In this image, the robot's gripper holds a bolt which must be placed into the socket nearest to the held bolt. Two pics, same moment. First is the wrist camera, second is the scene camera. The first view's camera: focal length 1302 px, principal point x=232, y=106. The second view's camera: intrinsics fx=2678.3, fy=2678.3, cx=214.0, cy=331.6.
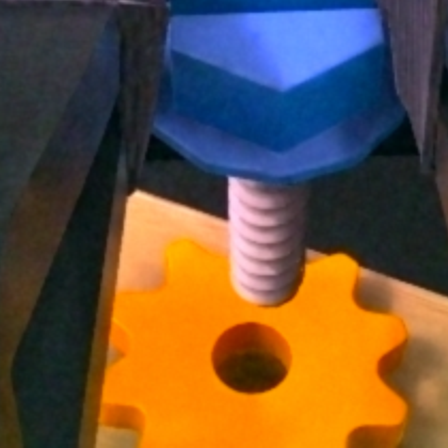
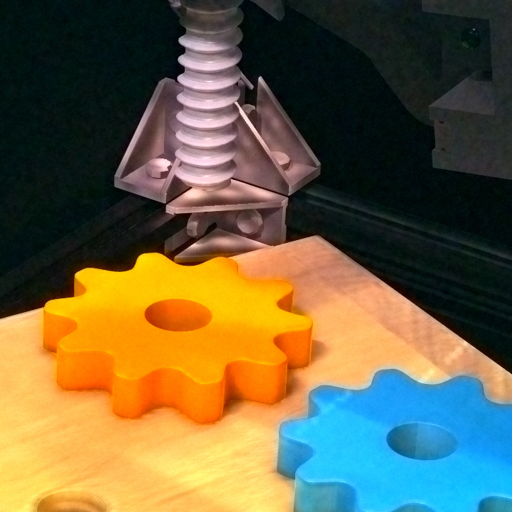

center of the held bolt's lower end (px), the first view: x=267, y=276
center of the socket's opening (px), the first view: x=252, y=356
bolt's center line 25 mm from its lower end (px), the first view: x=269, y=176
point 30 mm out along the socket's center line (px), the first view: x=255, y=259
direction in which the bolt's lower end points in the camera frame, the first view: [0.01, 0.64, 0.77]
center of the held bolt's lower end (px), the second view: x=202, y=180
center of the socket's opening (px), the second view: x=178, y=314
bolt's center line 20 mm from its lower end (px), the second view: x=206, y=87
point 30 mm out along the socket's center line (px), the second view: x=183, y=180
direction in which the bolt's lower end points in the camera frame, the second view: [-0.04, 0.86, 0.51]
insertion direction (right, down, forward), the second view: [-0.04, 0.87, 0.50]
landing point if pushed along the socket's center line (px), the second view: x=196, y=316
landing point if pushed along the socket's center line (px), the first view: x=262, y=374
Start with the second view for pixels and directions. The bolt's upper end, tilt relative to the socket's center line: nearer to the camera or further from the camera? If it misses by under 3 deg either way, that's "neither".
neither
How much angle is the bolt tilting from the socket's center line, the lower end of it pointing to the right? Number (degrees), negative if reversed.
0.3
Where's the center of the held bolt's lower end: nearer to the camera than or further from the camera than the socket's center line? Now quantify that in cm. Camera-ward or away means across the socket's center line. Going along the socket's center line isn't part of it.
0.04 cm nearer
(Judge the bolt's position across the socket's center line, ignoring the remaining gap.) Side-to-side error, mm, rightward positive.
3.7 mm
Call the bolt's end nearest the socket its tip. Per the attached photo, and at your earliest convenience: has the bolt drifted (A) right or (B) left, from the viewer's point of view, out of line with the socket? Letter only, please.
A
